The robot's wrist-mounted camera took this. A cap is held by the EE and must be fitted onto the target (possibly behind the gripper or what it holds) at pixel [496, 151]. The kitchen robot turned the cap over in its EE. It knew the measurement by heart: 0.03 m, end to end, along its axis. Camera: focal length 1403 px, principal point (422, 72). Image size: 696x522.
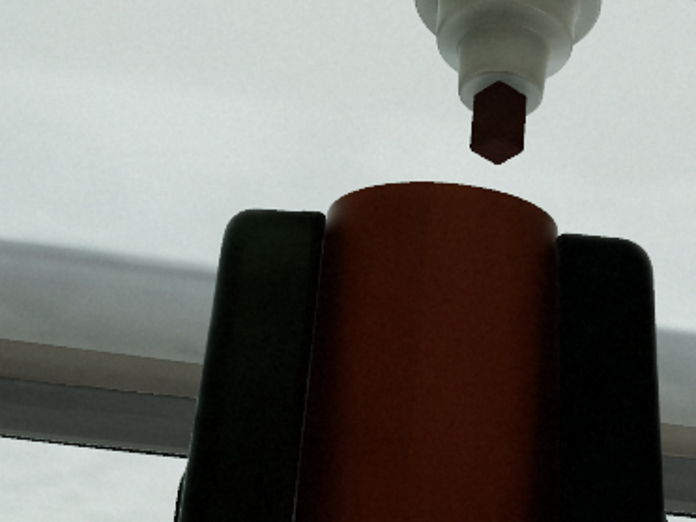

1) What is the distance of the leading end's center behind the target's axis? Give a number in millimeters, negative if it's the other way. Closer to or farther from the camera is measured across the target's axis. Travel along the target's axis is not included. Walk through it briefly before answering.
Leading end at (442, 222), target at (496, 151)
Gap along the axis ≈ 11.8 mm
Pushed straight on, it lands at (453, 101)
Its miss has a component of 46.2 px toward the viewer
Scale that way ≈ 6.91 px/mm
Offset = 46.2 / 6.91 = 6.7 mm
=> -6.7

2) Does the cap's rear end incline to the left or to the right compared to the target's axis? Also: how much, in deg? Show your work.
Leading end at (442, 222)
20 mm back along its center line: (423, 484)
If it were straight, that would be at (418, 466)
The difference has a component of 5.7 px to the right
At about 14.15 px/mm, that's 5.7 / 14.15 = 0.4 mm
Its rear end leans asin(0.4 / 20) = 1° that way, so its leading end points to the left
=> 1 degree right

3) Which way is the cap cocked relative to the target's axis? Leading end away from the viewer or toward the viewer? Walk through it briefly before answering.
If it were straight, the cap would be seen about 58° from end-on
It's seen about 71° from end-on
Its rear end leans 71 - 58 = 13° away from the viewer, so its leading end points toward the viewer
=> Toward

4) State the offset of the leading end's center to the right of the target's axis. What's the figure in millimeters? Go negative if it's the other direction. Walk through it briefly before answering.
Leading end at (442, 222), target at (496, 151)
Gap along the axis ≈ 11.8 mm
Pushed straight on, it lands at (453, 101)
Its miss has a component of 46.6 px to the left
Scale that way ≈ 11.75 px/mm
Offset = 46.6 / 11.75 = 4.0 mm
=> -4.0
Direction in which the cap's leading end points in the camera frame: [0.07, -0.90, 0.43]
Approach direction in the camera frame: [0.09, -0.78, 0.62]
